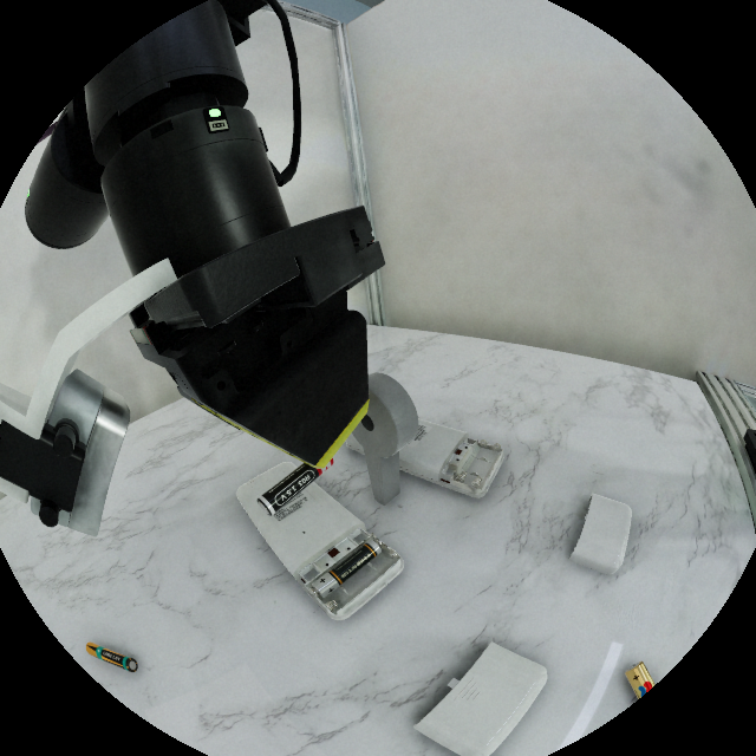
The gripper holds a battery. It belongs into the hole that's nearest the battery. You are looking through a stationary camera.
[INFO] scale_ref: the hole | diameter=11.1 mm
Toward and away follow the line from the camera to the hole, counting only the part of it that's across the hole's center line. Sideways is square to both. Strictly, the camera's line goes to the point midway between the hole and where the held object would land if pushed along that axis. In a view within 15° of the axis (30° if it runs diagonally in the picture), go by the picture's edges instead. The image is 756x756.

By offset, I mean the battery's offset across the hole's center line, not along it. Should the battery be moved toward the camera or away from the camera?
toward the camera
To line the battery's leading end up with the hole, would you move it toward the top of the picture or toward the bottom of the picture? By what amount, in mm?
Up, 4.4 mm
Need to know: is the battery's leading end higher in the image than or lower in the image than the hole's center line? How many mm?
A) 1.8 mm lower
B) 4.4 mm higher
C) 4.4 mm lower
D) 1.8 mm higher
C
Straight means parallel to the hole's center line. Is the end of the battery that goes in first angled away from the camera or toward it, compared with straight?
away
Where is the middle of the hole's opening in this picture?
(367,422)
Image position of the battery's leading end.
(328,455)
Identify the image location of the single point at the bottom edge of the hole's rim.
(372,430)
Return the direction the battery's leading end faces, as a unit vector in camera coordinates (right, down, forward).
[0.58, -0.40, 0.71]
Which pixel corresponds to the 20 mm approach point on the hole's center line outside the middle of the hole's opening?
(339,439)
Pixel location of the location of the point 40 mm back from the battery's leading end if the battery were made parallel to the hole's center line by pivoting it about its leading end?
(263,494)
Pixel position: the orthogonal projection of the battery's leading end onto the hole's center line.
(326,447)
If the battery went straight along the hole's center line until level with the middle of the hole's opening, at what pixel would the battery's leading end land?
(368,430)
